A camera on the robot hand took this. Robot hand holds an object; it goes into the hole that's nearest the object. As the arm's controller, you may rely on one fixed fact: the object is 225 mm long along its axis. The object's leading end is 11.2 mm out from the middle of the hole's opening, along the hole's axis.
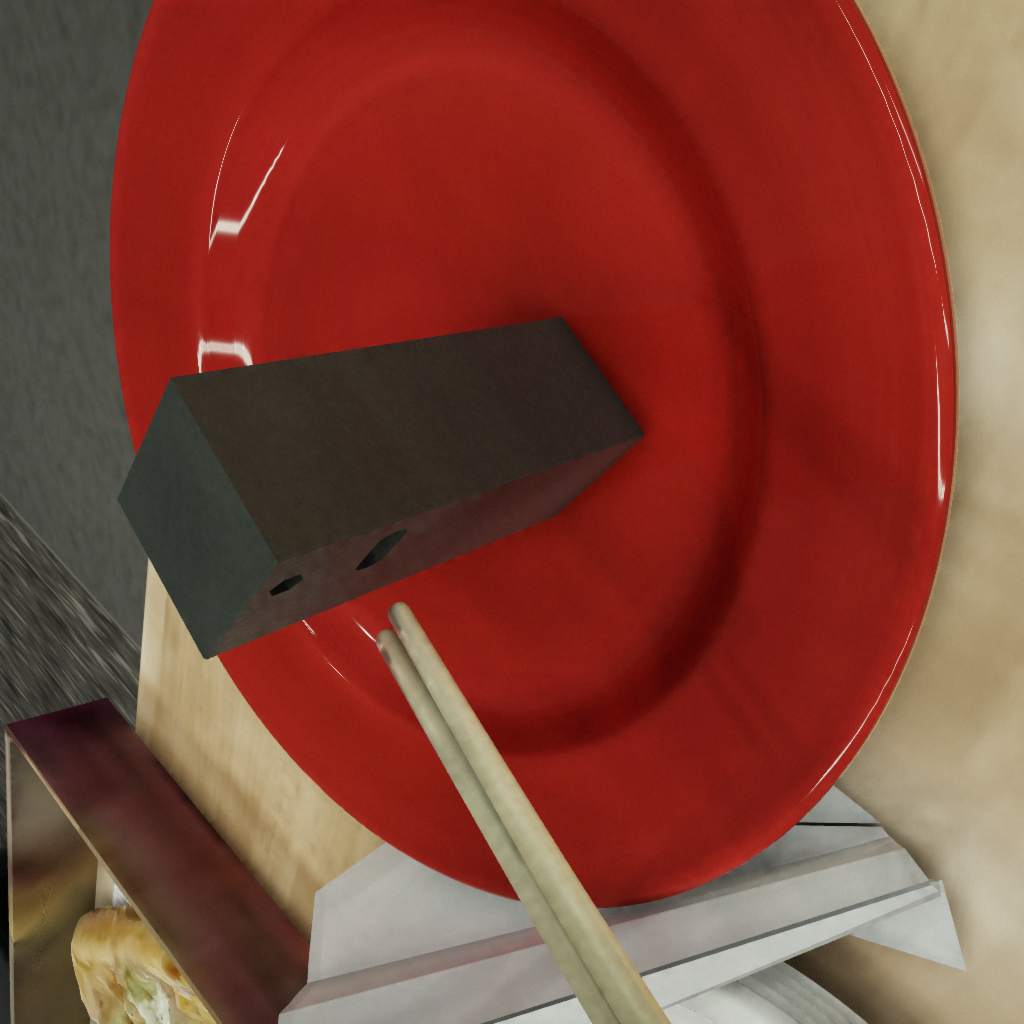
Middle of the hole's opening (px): (381, 549)
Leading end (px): (389, 620)
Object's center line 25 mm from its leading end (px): (462, 743)
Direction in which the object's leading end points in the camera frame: [-0.52, -0.68, 0.51]
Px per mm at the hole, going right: 5.9
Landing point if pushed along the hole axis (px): (355, 564)
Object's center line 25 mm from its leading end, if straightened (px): (467, 751)

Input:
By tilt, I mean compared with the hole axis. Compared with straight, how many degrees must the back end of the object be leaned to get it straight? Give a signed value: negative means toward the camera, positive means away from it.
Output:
+20°

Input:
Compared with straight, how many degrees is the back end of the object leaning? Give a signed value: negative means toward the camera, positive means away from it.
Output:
-20°

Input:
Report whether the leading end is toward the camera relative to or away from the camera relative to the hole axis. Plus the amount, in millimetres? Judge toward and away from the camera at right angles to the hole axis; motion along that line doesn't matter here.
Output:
Toward, 0.5 mm

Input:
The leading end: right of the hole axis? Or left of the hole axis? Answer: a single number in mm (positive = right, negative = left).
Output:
-5.0

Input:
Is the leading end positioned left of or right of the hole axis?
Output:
Left
